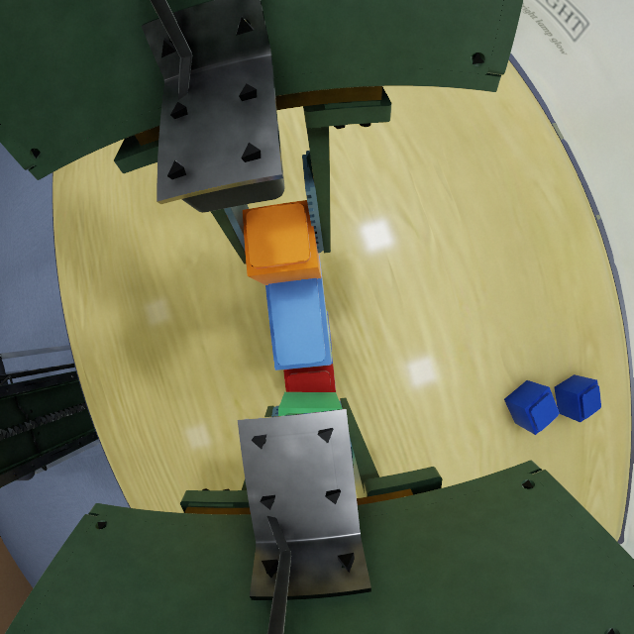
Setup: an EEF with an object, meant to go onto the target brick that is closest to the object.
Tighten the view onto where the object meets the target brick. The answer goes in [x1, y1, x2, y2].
[210, 360, 370, 520]
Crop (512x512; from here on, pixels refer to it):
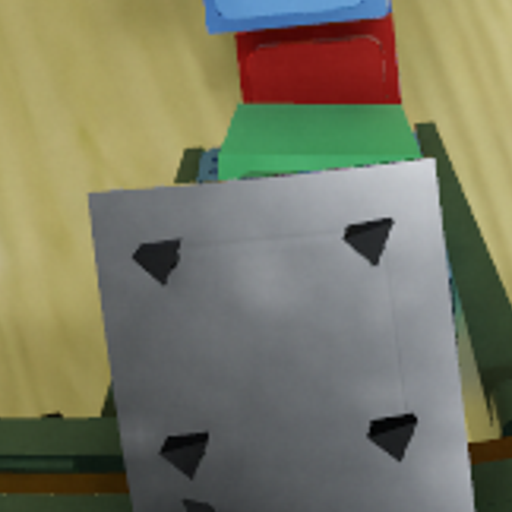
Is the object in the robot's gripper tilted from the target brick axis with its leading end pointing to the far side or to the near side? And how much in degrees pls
2° to the far side
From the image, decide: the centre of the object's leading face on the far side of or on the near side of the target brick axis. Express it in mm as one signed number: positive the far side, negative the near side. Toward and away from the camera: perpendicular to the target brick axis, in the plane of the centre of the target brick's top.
13.6
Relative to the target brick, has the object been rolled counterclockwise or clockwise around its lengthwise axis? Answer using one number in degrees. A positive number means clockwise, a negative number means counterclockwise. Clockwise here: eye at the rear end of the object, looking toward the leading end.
6
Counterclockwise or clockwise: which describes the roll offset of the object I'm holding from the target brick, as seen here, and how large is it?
Clockwise, 6°.
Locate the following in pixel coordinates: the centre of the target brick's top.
(319,109)
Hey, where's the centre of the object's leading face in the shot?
(319,182)
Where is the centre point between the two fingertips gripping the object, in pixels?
(316,196)
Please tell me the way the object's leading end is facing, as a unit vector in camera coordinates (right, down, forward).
[-0.02, 0.02, 1.00]
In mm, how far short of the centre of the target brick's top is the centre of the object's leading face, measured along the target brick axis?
Unclear when looking along the axis: about 0 to 21 mm. A look from the side would settle it.
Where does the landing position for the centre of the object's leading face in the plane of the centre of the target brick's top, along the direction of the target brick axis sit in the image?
(320,177)
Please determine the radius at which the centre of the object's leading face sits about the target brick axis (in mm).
14.0
